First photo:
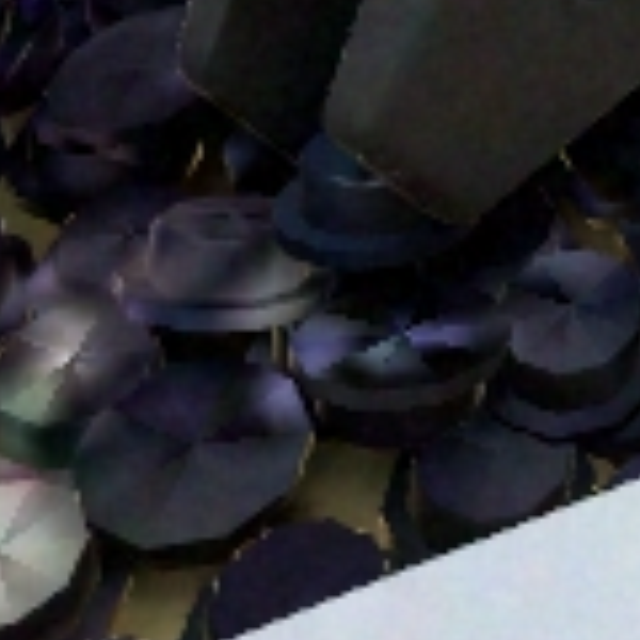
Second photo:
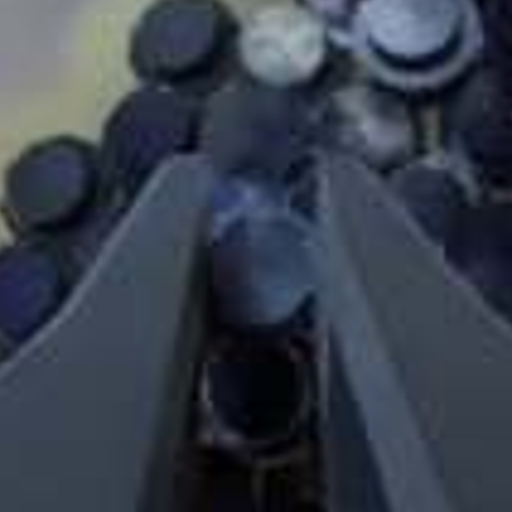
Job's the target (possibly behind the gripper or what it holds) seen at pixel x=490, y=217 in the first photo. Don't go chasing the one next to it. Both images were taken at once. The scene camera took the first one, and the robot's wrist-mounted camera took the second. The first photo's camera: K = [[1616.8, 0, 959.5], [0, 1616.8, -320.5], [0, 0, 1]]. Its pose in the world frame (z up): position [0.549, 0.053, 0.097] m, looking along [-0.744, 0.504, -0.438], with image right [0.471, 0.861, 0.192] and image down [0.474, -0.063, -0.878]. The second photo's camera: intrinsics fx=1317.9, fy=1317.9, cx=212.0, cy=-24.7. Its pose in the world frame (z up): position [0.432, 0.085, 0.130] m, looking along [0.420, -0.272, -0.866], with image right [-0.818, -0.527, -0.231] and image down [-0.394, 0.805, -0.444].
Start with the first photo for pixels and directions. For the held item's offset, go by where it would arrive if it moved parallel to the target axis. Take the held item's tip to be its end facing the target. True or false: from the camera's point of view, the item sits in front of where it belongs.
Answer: True
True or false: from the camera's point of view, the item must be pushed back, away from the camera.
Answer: True
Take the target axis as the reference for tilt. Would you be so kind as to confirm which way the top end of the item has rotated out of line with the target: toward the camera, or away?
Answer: Away
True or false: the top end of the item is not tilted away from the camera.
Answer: False
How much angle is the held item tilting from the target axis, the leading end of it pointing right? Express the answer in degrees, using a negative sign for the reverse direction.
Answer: 2.9
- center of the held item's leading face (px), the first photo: (379, 216)
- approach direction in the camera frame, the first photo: [-0.19, 0.88, 0.44]
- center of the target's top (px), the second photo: (252, 385)
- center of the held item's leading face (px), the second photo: (258, 274)
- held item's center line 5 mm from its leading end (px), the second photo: (260, 270)
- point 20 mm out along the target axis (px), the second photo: (201, 341)
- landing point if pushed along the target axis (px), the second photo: (270, 289)
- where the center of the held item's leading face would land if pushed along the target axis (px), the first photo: (376, 280)
